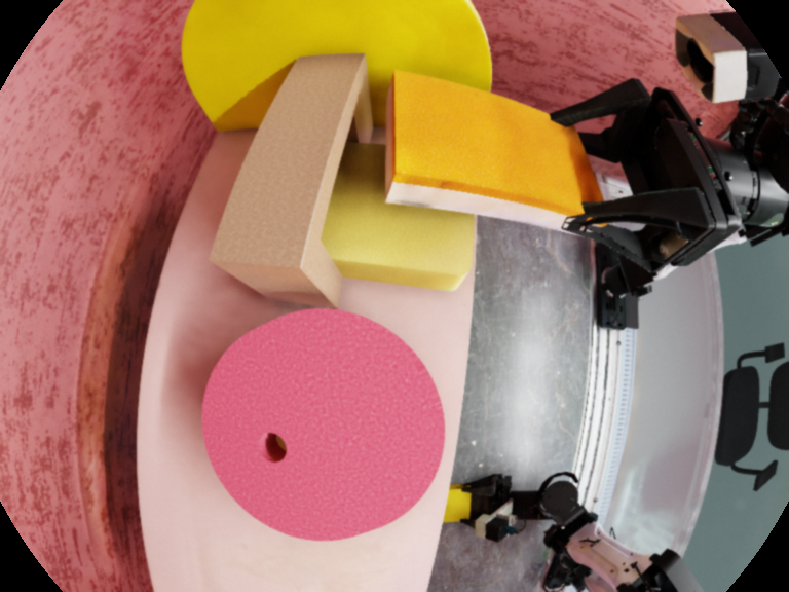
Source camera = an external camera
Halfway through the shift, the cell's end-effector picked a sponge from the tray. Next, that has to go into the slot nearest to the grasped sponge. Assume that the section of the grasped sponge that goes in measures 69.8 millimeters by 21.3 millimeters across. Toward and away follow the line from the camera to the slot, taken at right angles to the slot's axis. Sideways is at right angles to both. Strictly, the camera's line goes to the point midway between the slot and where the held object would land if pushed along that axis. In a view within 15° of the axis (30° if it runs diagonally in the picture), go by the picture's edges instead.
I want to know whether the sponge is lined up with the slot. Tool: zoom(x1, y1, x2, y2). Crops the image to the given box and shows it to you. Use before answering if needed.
zoom(260, 0, 730, 470)
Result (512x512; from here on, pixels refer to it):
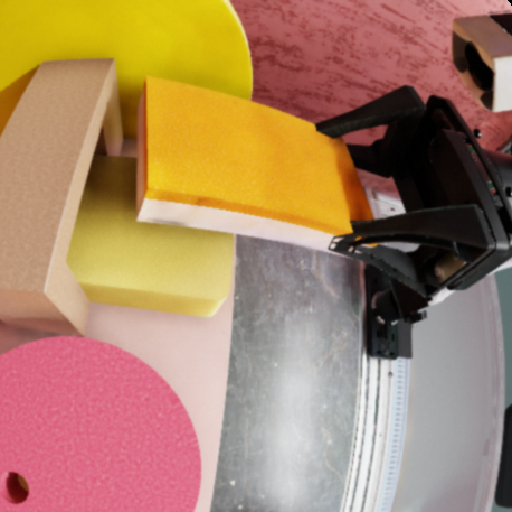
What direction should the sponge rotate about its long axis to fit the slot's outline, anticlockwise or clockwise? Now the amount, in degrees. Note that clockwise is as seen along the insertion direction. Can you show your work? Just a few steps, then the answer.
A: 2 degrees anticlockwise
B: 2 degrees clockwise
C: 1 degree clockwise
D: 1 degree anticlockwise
Across its leading end, its midline runs from (135, 156) to (146, 120)
Matched to the slot, that would run from (135, 155) to (146, 121)
So it's rolled about 2° clockwise
Answer: A
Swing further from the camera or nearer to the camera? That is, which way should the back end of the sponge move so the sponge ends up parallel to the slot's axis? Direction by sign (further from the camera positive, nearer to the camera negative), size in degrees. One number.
-15
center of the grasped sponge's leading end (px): (141, 139)
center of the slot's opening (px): (89, 198)
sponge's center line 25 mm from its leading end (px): (198, 149)
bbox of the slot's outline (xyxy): [65, 123, 107, 284]
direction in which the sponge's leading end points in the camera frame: [-0.97, -0.05, -0.22]
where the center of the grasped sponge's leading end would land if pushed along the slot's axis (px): (94, 137)
